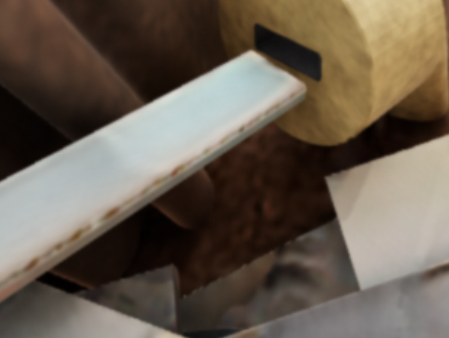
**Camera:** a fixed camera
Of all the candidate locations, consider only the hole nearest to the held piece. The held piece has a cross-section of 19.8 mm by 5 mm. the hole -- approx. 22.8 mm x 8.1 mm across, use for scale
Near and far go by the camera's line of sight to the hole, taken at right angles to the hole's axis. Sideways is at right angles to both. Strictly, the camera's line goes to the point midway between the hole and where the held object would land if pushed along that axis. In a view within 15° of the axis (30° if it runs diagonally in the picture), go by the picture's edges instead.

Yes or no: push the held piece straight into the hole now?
No. Twist the held piece 7 degrees anticlockwise, as seen from its rear end. Move the held piece 3.8 mm toward the top of the picture and 3.7 mm away from the viewer. Then guide it straight in.
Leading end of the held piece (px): [276, 74]
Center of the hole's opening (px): [286, 51]
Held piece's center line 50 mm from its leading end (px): [98, 179]
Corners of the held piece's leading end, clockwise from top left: [249, 48], [306, 85], [304, 101], [248, 64]
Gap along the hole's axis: 9.2 mm
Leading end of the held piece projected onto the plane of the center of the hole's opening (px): [300, 59]
